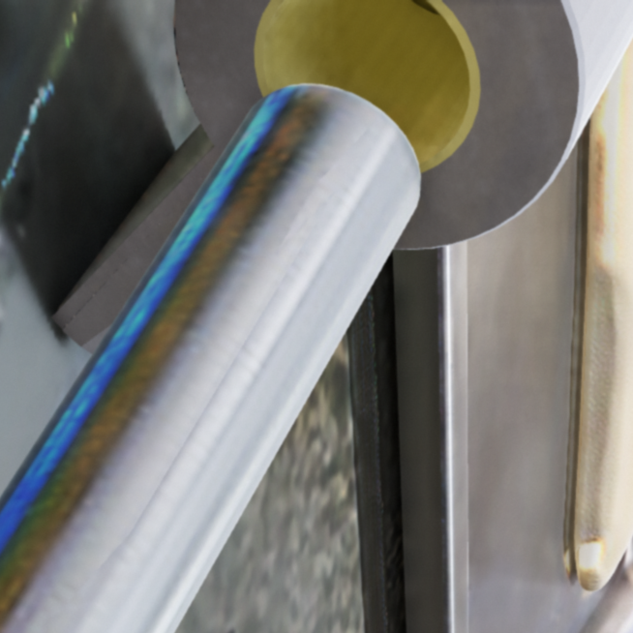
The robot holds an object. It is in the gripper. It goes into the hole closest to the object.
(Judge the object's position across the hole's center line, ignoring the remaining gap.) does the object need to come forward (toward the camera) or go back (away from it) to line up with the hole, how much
back, 4.0 mm
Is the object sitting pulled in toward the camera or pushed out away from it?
Pulled in toward the camera, 4.0 mm.
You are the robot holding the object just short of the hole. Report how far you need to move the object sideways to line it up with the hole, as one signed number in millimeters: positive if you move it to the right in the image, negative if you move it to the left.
-2.6 mm
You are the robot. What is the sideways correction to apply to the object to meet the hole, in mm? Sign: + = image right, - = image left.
-2.6 mm
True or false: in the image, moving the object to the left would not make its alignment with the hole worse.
True
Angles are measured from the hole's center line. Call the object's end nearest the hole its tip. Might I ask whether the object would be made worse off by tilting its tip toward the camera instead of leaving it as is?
Yes
